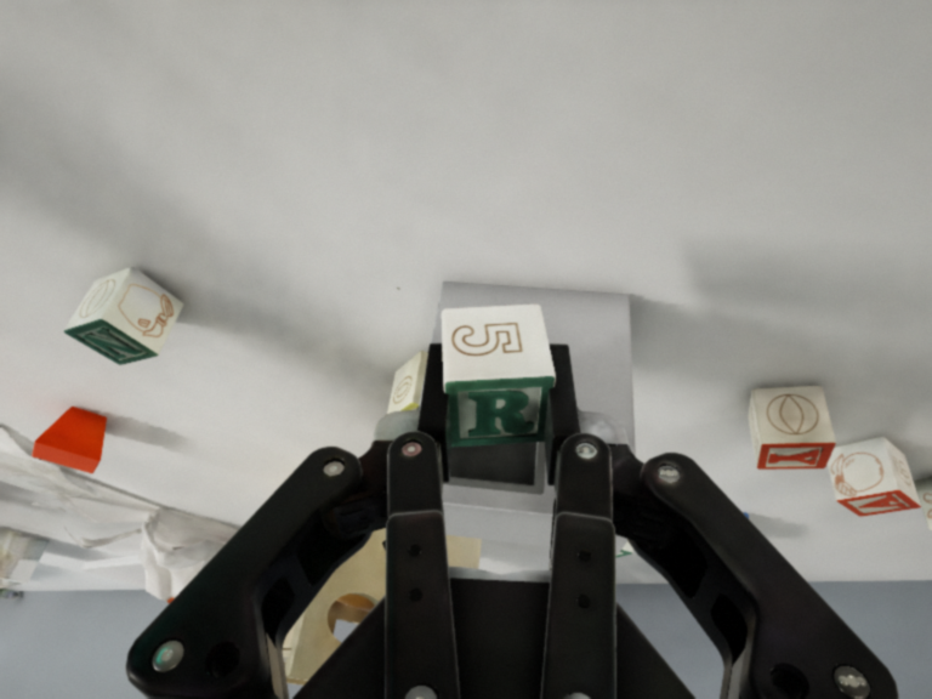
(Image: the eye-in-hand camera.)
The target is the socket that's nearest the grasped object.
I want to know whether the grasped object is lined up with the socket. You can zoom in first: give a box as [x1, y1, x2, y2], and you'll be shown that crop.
[400, 320, 630, 550]
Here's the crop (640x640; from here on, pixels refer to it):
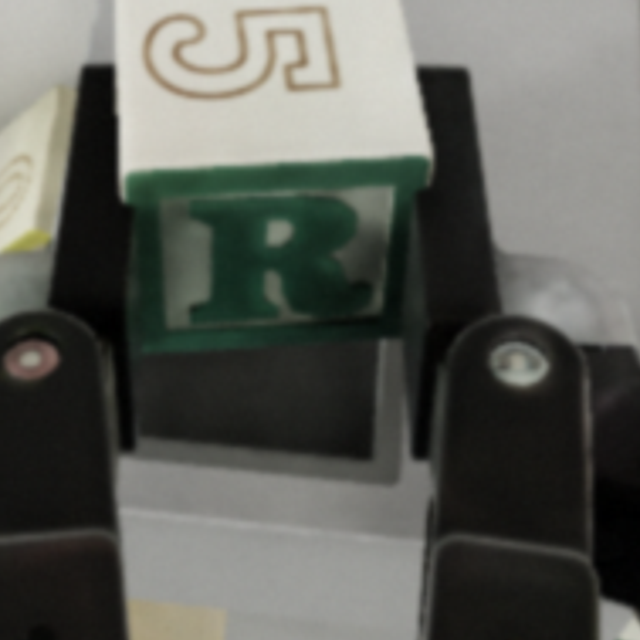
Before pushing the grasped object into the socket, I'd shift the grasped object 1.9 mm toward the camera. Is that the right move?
No. Swing the grasped object's rear end 12° toward the camera, pivoting on its leading end. Roll it 10° clockwise, as seen from its rear end. Then make that move, and push it straight in.
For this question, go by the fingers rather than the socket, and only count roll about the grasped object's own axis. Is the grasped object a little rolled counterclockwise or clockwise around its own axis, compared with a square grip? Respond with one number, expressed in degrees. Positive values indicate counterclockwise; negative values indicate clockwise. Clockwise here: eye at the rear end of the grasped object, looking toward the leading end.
5
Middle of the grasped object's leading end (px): (260, 242)
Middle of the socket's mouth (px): (259, 329)
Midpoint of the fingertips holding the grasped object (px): (271, 131)
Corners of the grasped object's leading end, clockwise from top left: (126, 153), (374, 140), (411, 342), (133, 357)
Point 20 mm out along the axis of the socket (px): (259, 255)
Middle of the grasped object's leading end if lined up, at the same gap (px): (259, 257)
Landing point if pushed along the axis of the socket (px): (260, 315)
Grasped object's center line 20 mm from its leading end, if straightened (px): (261, 153)
